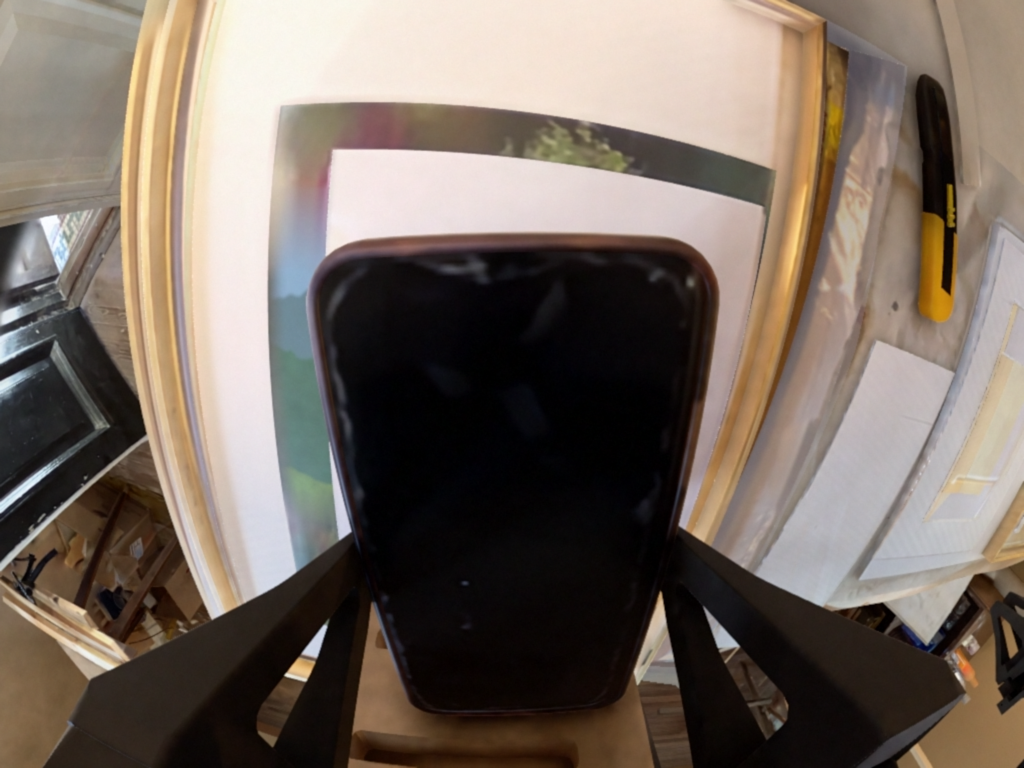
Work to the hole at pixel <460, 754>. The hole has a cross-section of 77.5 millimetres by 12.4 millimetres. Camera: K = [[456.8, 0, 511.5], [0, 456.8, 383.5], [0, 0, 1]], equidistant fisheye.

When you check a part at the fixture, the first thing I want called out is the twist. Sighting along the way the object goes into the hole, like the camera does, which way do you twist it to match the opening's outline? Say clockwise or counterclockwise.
clockwise
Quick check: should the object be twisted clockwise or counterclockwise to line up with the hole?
clockwise
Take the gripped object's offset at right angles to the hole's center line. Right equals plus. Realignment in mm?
-21.8 mm
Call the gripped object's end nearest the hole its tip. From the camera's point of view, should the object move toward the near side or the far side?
Toward the near side.
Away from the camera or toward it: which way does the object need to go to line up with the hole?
toward
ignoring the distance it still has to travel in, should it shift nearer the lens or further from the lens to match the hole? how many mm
nearer the lens, 16.3 mm
